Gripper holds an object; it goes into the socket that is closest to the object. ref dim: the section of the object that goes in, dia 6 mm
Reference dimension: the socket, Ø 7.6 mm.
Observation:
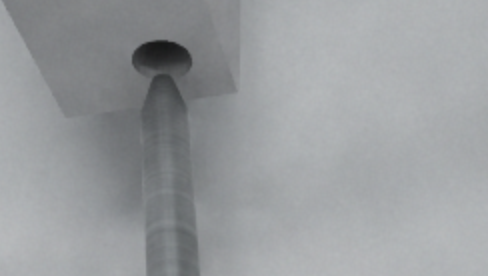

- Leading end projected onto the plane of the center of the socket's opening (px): [163, 69]
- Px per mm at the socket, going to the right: 8.0
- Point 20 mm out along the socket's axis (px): [154, 191]
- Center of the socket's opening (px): [162, 60]
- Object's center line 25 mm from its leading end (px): [171, 239]
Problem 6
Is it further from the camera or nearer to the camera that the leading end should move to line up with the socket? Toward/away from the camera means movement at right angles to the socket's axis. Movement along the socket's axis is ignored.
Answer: Nearer
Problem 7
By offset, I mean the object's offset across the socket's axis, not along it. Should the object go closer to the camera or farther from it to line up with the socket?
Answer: Closer
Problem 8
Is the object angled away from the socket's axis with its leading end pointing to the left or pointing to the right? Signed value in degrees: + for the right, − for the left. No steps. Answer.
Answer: -4.6
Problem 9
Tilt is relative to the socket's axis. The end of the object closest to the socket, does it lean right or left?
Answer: It leans left.
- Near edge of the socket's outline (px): [163, 40]
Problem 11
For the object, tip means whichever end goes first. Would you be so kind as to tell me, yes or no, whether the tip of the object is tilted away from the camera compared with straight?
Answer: Yes
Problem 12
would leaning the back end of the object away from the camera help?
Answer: yes
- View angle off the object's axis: 46.1 degrees
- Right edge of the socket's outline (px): [192, 62]
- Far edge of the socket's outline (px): [160, 80]
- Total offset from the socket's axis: 0.16 cm
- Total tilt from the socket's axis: 5.8 degrees
